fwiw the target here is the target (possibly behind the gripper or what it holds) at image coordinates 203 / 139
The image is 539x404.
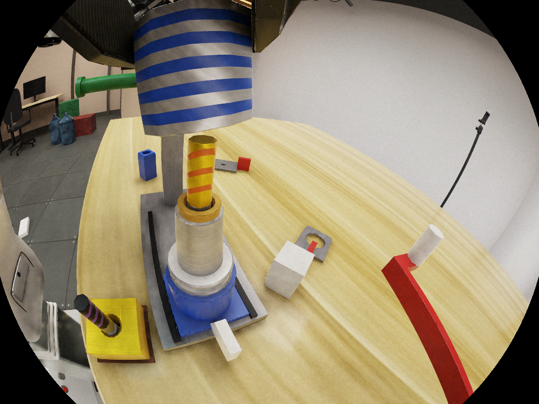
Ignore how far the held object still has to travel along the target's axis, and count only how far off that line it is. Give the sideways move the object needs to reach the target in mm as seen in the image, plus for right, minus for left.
+2.8 mm
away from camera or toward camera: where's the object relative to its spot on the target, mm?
away from camera, 6.3 mm
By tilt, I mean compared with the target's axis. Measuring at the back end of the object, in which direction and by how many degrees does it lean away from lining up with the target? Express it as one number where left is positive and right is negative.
+12°
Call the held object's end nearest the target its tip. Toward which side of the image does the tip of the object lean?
Right
